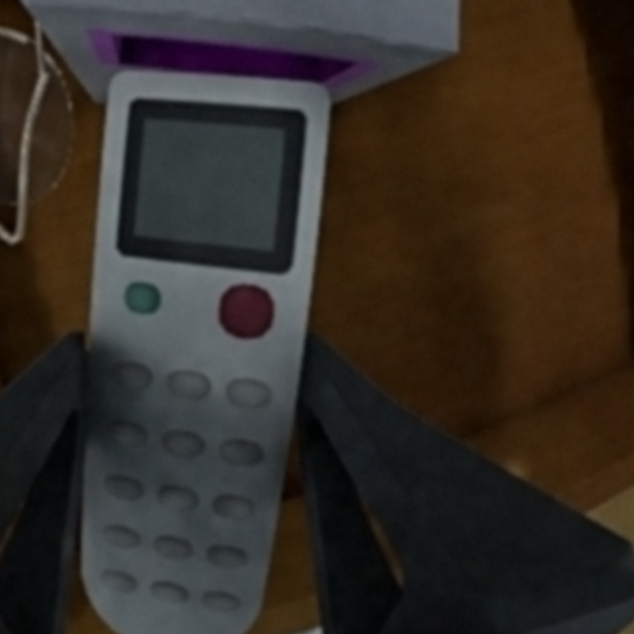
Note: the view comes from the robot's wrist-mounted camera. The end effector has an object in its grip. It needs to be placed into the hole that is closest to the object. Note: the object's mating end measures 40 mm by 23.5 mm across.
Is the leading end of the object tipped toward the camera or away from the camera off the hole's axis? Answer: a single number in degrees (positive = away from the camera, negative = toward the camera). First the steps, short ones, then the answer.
If it were straight, the object would be seen about 81° from end-on
It's seen about 81° from end-on
Its back end leans 81 - 81 = 0°
So: 0
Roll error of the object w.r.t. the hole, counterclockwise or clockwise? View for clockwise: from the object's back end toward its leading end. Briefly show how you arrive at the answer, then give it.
Across its leading end, its midline runs from [132, 81] to [327, 95]
Matched to the hole, that would run from [127, 77] to [323, 99]
So it's rolled about 15° counterclockwise
So: counterclockwise
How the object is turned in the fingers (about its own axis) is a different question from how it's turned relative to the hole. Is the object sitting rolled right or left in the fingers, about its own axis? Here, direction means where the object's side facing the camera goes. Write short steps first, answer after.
Across its leading end, its midline runs from [132, 81] to [327, 95]
Square in the fingers, that would run from [128, 78] to [325, 98]
So it's rolled about 12° left
So: left
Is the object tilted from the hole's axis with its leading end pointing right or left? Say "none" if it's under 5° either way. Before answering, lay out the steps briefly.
Leading end at [227, 87]
50 mm back along its center line: [203, 339]
If it were straight, that would be at [204, 339]
The difference has a component of 1.2 px left
At about 5.02 px/mm, that's 1.2 / 5.02 = 0.2 mm
Its back end leans asin(0.2 / 50) = 0° that way
So: none
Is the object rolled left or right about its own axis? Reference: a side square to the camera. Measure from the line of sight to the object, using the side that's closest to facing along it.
left
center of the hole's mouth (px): [228, 61]
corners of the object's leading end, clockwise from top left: [113, 70], [329, 83], [326, 104], [147, 91]
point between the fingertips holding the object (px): [192, 356]
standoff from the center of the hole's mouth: 5.2 mm
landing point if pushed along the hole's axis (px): [229, 61]
